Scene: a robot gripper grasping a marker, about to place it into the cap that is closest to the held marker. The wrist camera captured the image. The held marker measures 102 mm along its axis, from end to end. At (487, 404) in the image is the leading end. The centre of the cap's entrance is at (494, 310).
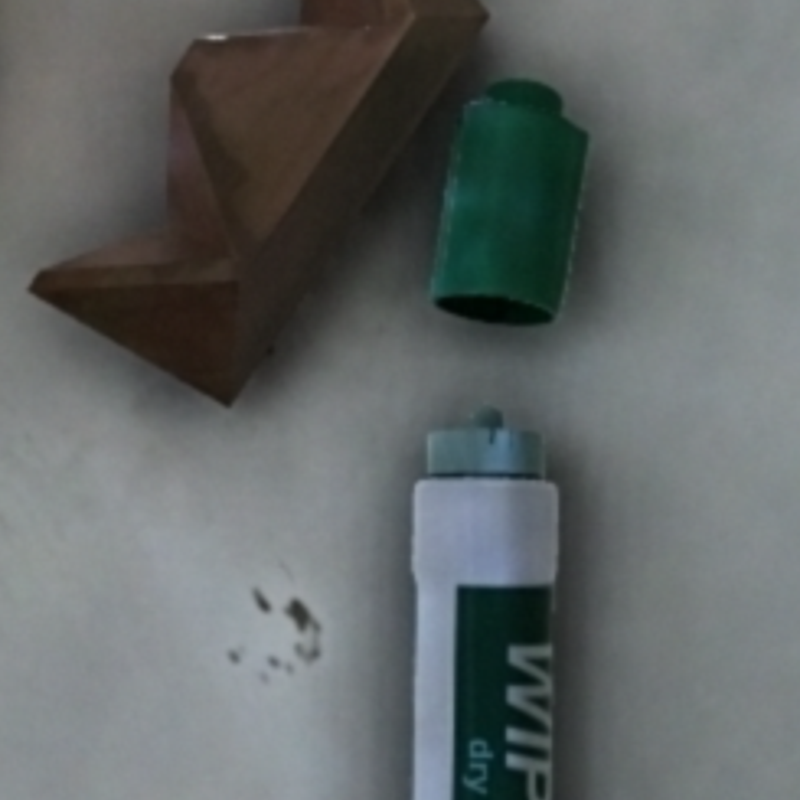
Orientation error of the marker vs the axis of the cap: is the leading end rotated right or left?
left
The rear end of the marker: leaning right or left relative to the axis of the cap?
right
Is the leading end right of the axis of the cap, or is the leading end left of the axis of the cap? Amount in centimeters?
right, 0.07 cm
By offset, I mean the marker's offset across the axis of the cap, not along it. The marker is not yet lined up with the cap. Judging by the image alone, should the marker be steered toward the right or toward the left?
Toward the left
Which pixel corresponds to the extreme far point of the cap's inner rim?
(492, 323)
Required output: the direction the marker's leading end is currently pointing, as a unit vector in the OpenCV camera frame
[0.02, -1.00, 0.05]
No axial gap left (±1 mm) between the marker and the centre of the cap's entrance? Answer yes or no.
no
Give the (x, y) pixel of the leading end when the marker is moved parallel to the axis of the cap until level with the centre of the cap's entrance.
(500, 308)
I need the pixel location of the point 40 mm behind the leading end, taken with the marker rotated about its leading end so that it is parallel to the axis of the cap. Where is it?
(442, 734)
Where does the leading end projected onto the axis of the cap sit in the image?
(481, 405)
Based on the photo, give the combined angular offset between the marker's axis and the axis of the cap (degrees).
7°
